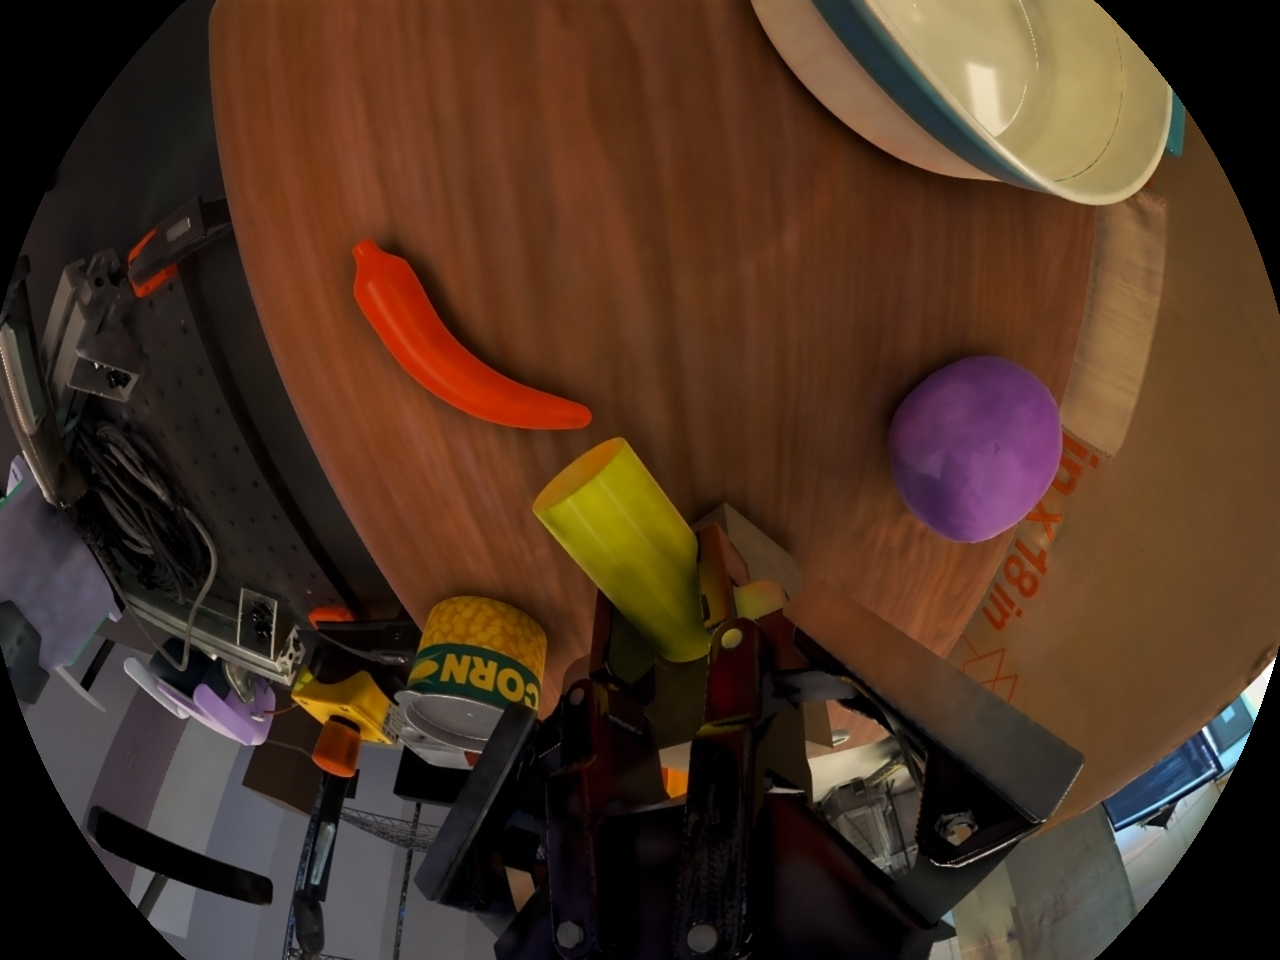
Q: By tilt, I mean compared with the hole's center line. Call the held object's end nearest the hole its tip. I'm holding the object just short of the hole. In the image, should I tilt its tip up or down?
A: Up

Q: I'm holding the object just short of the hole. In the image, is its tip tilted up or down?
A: Down

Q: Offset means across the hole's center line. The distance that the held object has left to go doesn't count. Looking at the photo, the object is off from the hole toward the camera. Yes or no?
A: Yes

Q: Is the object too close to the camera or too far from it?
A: Too close

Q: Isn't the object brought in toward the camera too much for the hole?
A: Yes
